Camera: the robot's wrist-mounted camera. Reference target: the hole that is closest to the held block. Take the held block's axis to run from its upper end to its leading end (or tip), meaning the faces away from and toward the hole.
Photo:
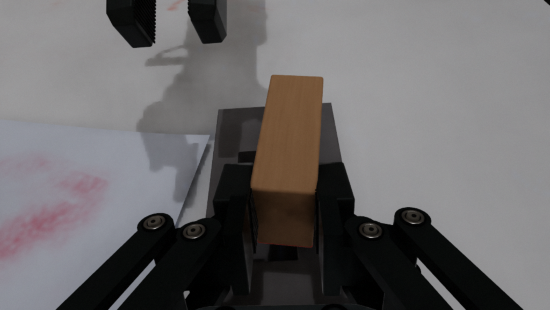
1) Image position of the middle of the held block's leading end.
(291, 185)
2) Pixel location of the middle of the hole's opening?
(264, 199)
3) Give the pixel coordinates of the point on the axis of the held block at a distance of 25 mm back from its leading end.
(290, 136)
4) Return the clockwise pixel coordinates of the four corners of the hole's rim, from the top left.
(238, 151), (291, 148), (298, 260), (231, 263)
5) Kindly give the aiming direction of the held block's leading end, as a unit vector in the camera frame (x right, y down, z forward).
[0.04, 0.64, 0.77]
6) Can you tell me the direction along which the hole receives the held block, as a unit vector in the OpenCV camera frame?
[0.06, 0.67, 0.74]
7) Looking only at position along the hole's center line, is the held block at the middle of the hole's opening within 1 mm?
no
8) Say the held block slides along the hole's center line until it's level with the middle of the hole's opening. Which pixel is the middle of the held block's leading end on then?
(292, 207)
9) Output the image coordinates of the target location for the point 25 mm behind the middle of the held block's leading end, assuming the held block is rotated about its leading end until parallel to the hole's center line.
(288, 133)
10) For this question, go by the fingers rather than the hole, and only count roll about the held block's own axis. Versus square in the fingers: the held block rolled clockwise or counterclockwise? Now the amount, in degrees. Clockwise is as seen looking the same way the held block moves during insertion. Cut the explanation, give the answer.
clockwise, 6.2°
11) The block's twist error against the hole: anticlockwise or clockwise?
The twist error is clockwise.
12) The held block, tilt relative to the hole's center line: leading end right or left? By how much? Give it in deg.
left, 1.1°
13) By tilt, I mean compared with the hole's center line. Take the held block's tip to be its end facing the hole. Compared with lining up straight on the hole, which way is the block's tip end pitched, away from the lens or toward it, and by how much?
Away from the lens, 2.5°
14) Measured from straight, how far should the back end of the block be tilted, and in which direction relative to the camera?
2.5°, away from the camera
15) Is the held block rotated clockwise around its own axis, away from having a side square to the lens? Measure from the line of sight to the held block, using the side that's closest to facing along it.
yes
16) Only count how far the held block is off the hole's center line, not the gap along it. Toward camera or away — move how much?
4.9 mm away from the camera.
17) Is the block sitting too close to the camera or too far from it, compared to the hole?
Too close
